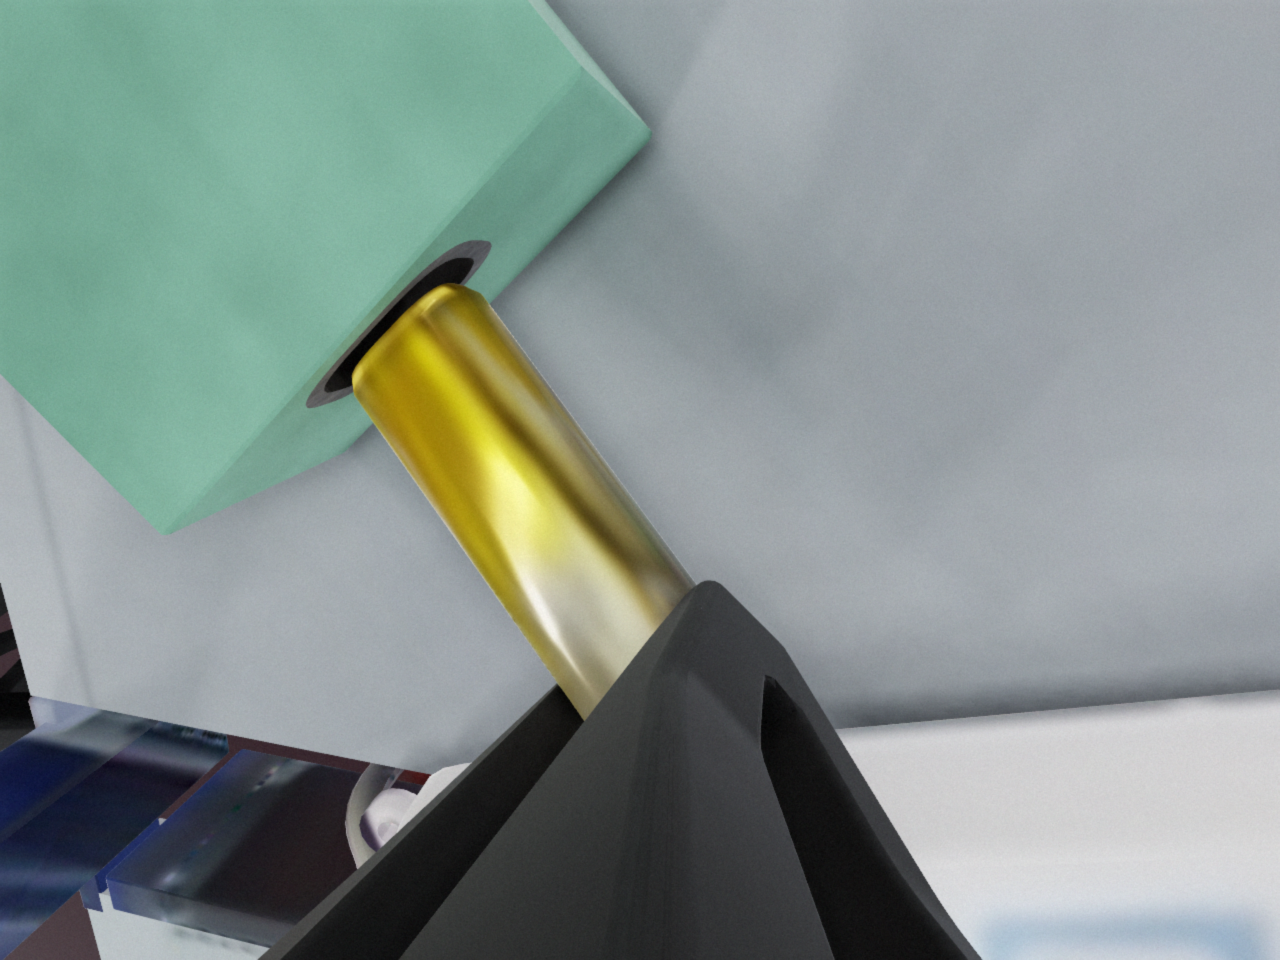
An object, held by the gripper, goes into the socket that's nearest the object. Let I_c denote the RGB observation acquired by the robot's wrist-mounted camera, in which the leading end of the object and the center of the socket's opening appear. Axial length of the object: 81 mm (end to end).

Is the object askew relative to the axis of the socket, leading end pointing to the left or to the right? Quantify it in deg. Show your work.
Leading end at (407, 331)
30 mm back along its center line: (544, 521)
If it were straight, that would be at (565, 506)
The difference has a component of 24.4 px to the left
At about 7.89 px/mm, that's 24.4 / 7.89 = 3.1 mm
Its rear end leans asin(3.1 / 30) = 6° that way, so its leading end points to the right
So: right, 6°
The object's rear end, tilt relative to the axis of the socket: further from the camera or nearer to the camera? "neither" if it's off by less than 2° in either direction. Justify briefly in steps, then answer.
If it were straight, the object would be seen about 76° from end-on
It's seen about 65° from end-on
Its rear end leans 76 - 65 = 11° nearer to the camera, so its leading end points further from the camera
So: nearer
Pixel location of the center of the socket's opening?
(399, 326)
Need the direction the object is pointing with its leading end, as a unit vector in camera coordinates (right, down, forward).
[-0.59, -0.80, 0.10]
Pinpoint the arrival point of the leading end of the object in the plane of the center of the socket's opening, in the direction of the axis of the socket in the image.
(401, 325)
